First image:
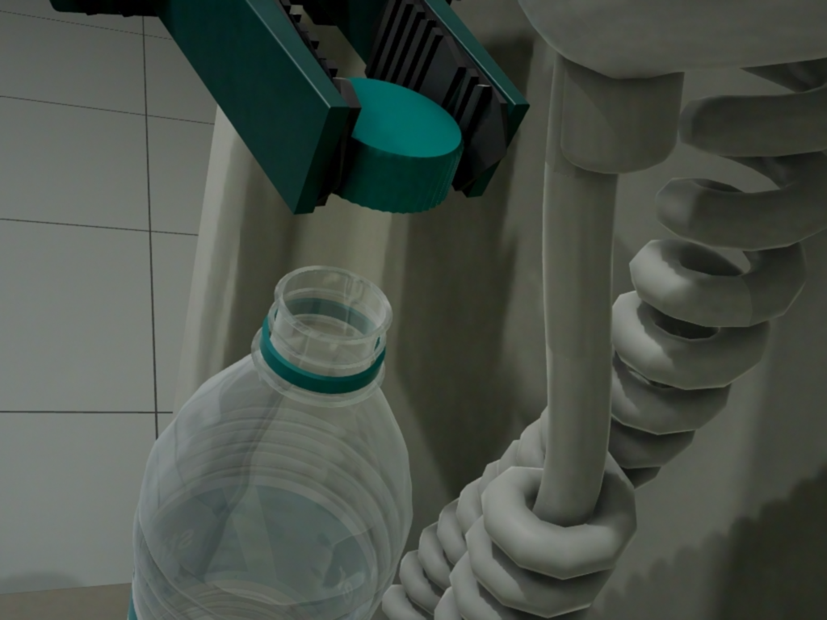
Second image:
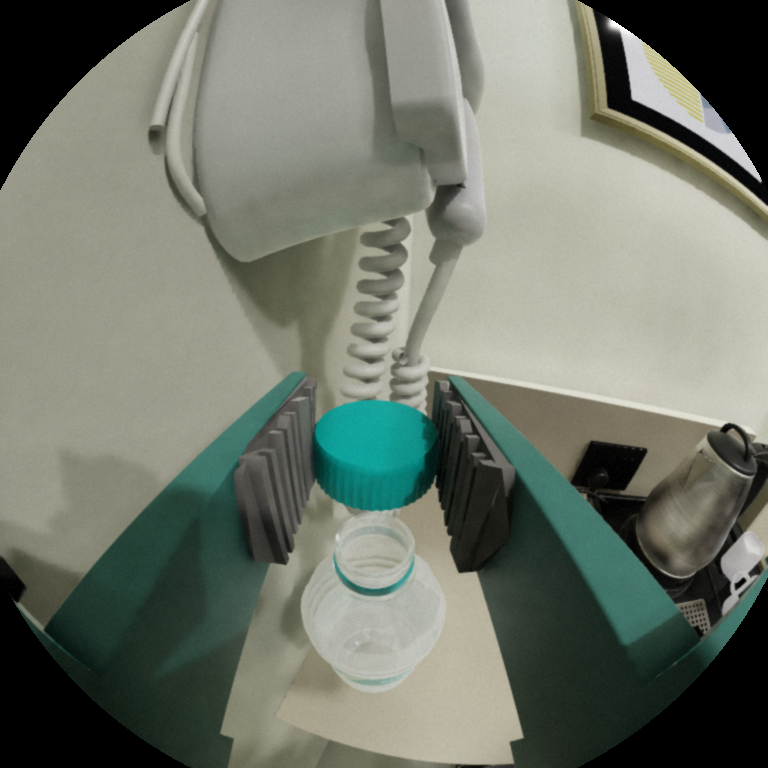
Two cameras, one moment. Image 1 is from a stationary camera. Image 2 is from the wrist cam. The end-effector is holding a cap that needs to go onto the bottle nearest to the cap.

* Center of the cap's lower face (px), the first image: [374, 166]
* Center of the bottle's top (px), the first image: [335, 300]
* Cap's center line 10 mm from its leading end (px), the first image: [388, 124]
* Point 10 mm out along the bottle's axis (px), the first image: [344, 265]
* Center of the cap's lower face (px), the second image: [375, 466]
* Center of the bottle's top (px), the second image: [374, 541]
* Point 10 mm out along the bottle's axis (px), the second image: [374, 525]
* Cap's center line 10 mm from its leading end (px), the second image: [375, 434]
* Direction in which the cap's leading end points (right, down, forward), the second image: [-0.04, 0.91, 0.41]
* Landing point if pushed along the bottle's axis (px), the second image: [374, 539]
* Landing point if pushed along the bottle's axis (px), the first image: [336, 301]
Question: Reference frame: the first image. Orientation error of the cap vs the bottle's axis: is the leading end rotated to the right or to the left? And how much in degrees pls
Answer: Left, 1°
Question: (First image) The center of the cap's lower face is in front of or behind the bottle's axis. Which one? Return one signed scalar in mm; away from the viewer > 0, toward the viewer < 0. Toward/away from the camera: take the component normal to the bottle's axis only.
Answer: -0.4
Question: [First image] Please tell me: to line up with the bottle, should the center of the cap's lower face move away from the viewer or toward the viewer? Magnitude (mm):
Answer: Away, 0.4 mm
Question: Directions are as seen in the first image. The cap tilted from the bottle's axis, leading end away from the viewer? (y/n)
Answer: Yes
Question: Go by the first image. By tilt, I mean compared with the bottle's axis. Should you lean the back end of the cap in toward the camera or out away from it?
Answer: away
